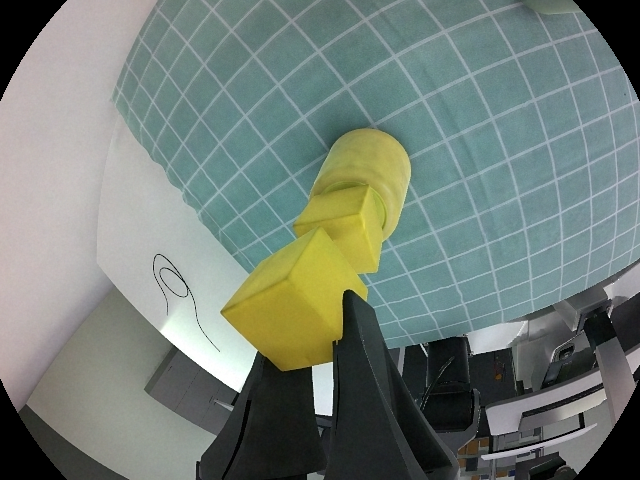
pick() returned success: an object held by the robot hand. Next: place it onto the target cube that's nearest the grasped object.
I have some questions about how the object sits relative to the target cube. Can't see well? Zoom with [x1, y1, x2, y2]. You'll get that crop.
[200, 120, 460, 380]
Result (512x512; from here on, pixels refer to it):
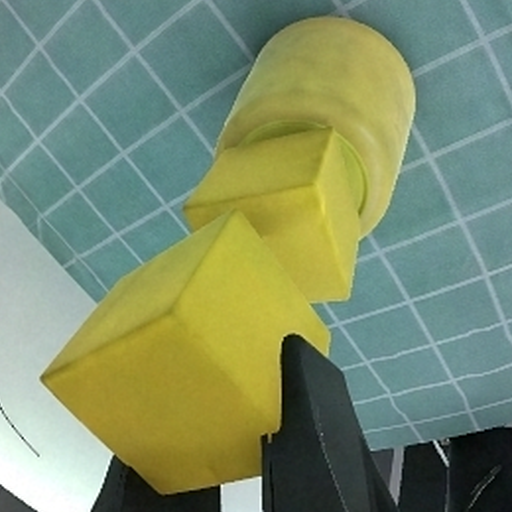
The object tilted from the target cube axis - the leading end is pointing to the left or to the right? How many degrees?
0 degrees
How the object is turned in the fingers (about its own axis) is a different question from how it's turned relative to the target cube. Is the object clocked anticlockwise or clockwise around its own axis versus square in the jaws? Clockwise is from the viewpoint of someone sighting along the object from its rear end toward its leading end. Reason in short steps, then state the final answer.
Across its leading end, its midline runs from (172, 245) to (266, 360)
Square in the fingers, that would run from (175, 243) to (264, 361)
So it's rolled about 2° anticlockwise
=> Anticlockwise
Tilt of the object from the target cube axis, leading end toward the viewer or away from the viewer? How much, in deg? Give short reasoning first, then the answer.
Leading end at (221, 306)
30 mm back along its center line: (174, 406)
If it were straight, that would be at (168, 419)
The difference has a component of 13.0 px toward the viewer
At about 2.62 px/mm, that's 13.0 / 2.62 = 5.0 mm
Its rear end leans asin(5.0 / 30) = 10° that way, so its leading end points away from the viewer
=> 10 degrees away
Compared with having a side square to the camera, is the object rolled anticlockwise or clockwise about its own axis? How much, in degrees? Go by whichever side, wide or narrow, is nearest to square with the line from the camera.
32 degrees clockwise
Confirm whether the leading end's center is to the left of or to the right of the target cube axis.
Left
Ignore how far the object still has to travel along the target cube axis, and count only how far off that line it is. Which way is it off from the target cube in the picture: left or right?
Left
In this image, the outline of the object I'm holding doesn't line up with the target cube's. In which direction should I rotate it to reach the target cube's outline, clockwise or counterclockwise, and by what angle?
Clockwise, 18°.
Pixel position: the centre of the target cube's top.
(266, 255)
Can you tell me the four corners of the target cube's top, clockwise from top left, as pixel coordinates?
(178, 208), (315, 183), (350, 301), (228, 311)
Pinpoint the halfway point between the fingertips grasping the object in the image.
(235, 382)
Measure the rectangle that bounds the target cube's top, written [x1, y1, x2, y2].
[178, 183, 350, 311]
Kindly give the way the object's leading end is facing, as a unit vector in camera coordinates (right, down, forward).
[0.24, -0.44, 0.86]
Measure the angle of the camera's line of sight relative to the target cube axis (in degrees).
41
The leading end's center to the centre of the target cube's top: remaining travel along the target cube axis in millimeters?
20.6 mm
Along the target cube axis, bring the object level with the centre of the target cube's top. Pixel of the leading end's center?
(248, 249)
